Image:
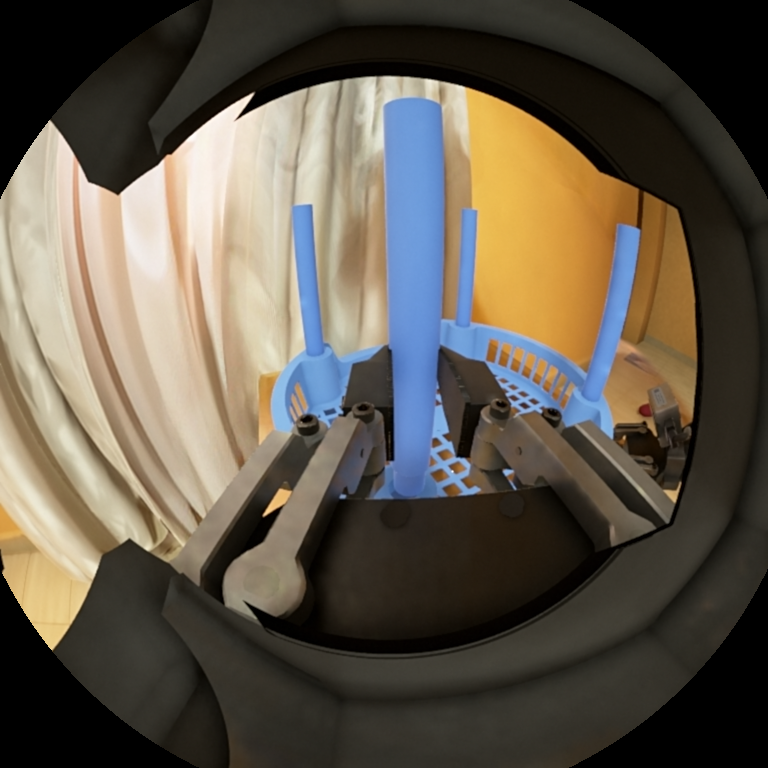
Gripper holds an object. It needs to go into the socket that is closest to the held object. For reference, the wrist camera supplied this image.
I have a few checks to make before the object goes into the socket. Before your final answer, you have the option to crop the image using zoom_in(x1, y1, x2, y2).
zoom_in(330, 380, 460, 510)
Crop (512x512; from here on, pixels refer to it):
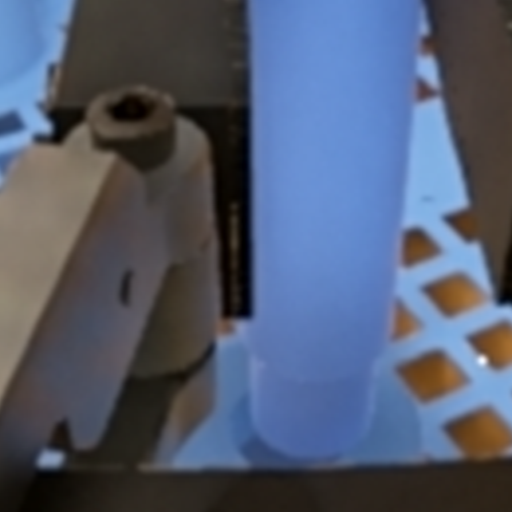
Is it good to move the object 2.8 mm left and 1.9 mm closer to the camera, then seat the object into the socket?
Yes. It's already straight, so go ahead.
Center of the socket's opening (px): (291, 425)
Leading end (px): (311, 415)
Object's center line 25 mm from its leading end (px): (317, 299)
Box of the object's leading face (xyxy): [251, 371, 370, 462]
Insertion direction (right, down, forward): [0.02, 0.86, 0.51]
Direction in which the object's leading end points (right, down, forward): [0.03, 0.86, 0.51]
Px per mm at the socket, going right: 6.7
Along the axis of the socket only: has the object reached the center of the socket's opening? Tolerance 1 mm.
Yes
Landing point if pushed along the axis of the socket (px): (311, 416)
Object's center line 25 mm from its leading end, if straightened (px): (318, 299)
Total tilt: 1°
